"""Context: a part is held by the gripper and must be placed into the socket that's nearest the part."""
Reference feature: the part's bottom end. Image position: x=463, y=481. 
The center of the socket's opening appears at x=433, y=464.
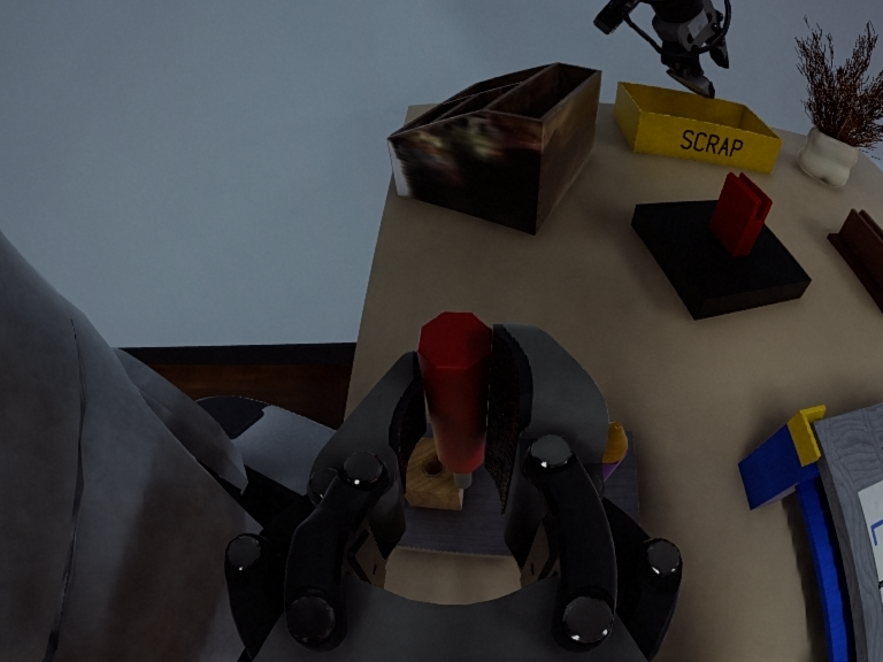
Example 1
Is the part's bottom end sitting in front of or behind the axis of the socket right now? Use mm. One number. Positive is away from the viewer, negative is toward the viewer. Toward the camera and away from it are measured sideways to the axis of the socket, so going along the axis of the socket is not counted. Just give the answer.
-14
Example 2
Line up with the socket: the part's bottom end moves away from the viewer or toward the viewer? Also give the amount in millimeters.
away, 14 mm
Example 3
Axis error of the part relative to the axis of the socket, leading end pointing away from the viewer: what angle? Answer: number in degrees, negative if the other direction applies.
2
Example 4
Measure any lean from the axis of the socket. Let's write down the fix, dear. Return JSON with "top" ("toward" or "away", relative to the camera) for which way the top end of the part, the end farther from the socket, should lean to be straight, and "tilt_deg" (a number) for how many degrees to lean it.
{"top": "away", "tilt_deg": 2}
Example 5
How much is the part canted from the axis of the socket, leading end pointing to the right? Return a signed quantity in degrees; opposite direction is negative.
-1
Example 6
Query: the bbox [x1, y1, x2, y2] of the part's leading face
[454, 473, 471, 489]
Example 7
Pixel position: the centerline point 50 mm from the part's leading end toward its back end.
x=461, y=444
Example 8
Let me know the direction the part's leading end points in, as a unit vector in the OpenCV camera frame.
[0.06, 0.60, 0.80]
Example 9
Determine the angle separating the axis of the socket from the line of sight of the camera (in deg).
21 deg
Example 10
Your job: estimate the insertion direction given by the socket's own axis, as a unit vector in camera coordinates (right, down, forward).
[0.08, 0.62, 0.78]
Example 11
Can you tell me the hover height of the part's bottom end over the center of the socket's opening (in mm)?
5 mm
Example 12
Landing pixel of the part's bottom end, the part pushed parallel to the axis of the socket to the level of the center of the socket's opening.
x=463, y=484
